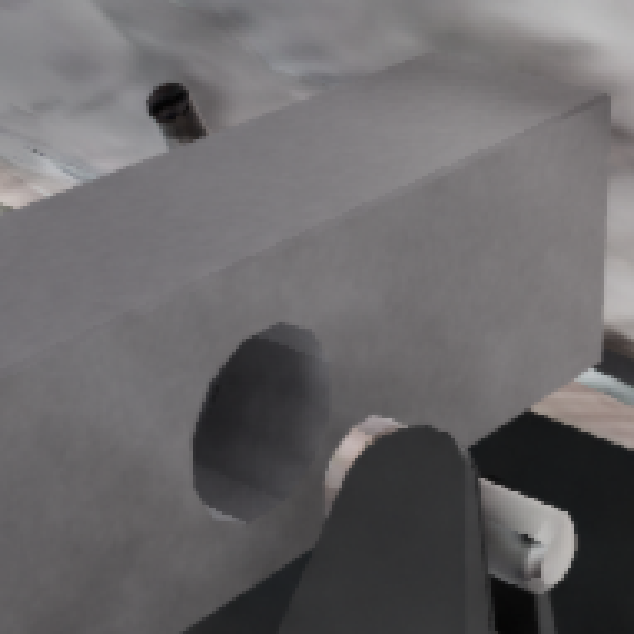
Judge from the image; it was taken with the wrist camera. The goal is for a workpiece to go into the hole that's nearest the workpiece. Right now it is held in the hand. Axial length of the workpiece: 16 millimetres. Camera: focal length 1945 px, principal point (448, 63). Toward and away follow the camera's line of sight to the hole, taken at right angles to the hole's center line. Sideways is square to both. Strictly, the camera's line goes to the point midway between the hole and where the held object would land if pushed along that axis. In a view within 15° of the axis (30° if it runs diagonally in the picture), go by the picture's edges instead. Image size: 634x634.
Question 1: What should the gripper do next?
It's lined up and straight, so slide it straight in.
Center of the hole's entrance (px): (264, 423)
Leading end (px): (346, 467)
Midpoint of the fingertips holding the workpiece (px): (455, 433)
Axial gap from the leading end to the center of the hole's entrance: 0.59 cm
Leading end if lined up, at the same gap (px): (335, 452)
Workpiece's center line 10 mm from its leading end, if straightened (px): (475, 520)
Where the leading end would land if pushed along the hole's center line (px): (275, 438)
